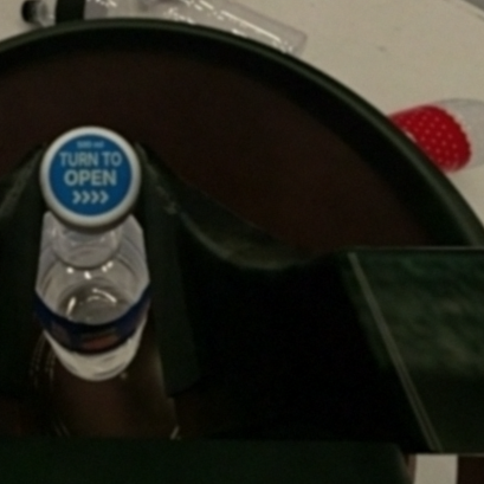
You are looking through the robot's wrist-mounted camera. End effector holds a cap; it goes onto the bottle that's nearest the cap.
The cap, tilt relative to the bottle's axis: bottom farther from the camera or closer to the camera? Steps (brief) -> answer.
If it were straight, the cap would be seen about 28° from end-on
It's seen about 14° from end-on
Its tail end leans 28 - 14 = 14° closer to the camera, so its bottom points farther from the camera
Final answer: Farther
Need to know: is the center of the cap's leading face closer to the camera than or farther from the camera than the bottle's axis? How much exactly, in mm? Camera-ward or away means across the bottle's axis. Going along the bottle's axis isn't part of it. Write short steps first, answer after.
Bottom at x=91, y=185, bottle at x=83, y=214
Gap along the axis ≈ 30.1 mm
Pushed straight on, it lands at x=94, y=224
Its miss has a component of 10.4 px closer to the camera
Scale that way ≈ 2.49 px/mm
Offset = 10.4 / 2.49 = 4.2 mm
Final answer: 4.2 mm closer
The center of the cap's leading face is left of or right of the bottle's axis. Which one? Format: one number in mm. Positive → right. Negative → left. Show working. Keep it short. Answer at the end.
Bottom at x=91, y=185, bottle at x=83, y=214
Gap along the axis ≈ 30.1 mm
Pushed straight on, it lands at x=94, y=224
Its miss has a component of 9.7 px right
Scale that way ≈ 2.61 px/mm
Offset = 9.7 / 2.61 = 3.7 mm
Final answer: 3.7
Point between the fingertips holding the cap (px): x=90, y=140
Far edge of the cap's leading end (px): x=86, y=140
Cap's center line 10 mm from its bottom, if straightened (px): x=90, y=170
